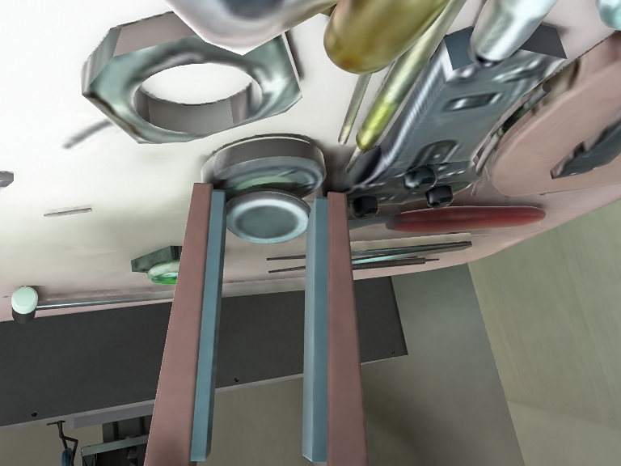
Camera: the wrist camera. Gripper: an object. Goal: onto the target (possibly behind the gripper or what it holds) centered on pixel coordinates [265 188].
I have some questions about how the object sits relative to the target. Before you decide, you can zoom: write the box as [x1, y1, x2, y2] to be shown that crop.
[120, 100, 370, 350]
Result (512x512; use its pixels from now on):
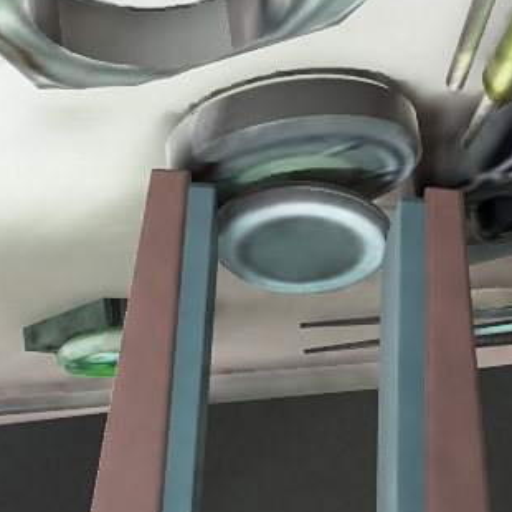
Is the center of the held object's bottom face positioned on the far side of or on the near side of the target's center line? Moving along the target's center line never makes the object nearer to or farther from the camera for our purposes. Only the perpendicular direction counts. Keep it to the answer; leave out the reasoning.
far side
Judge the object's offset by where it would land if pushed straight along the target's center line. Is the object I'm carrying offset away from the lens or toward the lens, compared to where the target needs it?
It's offset away from the lens.
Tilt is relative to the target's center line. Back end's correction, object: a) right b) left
a
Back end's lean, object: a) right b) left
b
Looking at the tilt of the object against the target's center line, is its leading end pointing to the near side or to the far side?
far side
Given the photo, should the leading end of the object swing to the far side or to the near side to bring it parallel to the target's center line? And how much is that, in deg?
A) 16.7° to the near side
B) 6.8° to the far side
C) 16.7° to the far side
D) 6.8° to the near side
A
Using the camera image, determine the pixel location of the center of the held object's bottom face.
[302, 231]
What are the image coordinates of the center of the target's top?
[298, 181]
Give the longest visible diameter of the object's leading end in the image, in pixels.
181
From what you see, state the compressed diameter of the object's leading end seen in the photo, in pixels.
102
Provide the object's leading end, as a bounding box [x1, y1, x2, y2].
[211, 176, 392, 278]
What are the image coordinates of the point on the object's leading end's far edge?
[306, 279]
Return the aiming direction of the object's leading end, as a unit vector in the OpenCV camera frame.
[-0.02, -0.84, 0.54]
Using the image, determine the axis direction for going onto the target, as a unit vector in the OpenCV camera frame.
[-0.17, -0.95, 0.27]
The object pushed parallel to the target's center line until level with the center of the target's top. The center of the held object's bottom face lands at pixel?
[297, 199]
